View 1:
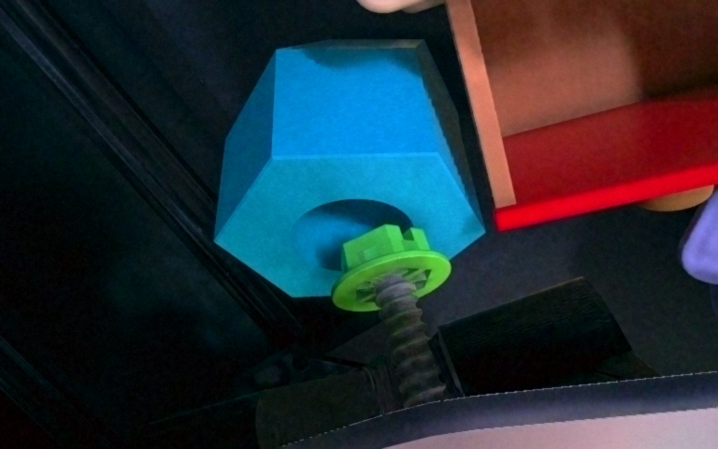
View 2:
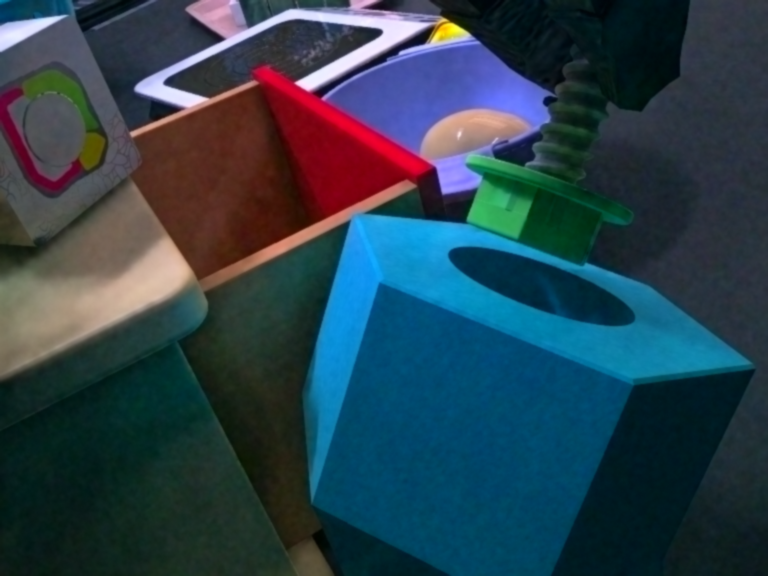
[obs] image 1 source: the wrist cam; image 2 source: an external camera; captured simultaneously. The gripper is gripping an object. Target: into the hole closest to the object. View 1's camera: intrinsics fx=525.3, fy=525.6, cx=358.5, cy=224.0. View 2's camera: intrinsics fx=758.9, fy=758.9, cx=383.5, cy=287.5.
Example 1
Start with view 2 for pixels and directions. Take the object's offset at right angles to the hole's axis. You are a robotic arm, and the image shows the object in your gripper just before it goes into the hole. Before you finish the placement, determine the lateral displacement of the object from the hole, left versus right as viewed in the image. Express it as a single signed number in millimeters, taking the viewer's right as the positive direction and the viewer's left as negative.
-5.2 mm
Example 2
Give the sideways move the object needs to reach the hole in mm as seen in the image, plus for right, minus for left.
+5.2 mm
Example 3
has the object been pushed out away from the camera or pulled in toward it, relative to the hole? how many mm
pushed out away from the camera, 6.4 mm
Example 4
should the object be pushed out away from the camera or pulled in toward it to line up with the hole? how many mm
pulled in toward the camera, 6.4 mm
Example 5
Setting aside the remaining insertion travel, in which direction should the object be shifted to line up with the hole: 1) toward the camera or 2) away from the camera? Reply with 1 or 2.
1
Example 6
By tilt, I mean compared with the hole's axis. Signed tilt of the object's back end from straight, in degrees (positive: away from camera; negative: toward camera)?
+11.8°
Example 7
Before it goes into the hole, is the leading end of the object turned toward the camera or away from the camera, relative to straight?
toward
